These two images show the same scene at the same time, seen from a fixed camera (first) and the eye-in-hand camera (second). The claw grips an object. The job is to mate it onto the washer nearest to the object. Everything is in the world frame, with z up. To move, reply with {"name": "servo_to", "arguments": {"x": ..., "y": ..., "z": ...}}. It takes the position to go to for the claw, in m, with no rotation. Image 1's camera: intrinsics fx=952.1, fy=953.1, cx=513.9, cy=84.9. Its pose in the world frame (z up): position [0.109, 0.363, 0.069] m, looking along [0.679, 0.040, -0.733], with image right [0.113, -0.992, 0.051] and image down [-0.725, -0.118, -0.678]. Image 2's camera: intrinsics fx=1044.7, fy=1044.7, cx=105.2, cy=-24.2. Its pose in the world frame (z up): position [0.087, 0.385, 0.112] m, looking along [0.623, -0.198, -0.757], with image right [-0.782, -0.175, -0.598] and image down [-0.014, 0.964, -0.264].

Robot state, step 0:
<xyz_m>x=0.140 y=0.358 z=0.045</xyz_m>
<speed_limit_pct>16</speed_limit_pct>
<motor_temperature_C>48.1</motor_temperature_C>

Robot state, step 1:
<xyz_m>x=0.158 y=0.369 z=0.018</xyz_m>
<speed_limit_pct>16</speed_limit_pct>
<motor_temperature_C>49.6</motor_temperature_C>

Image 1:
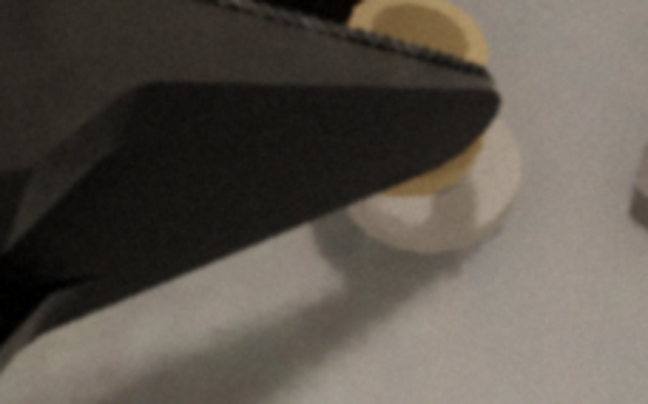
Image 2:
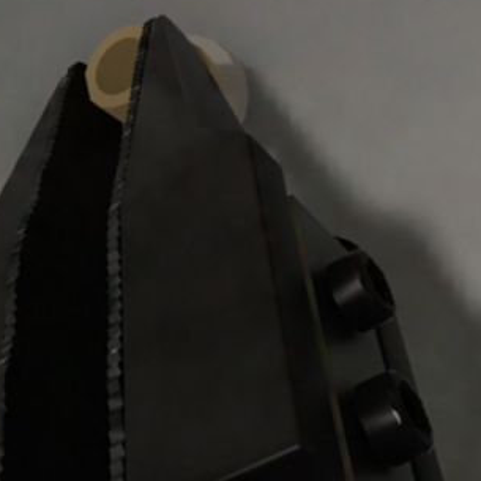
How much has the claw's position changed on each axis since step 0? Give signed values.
x=0.018 y=0.011 z=-0.027

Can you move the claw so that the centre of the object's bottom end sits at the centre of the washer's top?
{"name": "servo_to", "arguments": {"x": 0.163, "y": 0.367, "z": 0.007}}
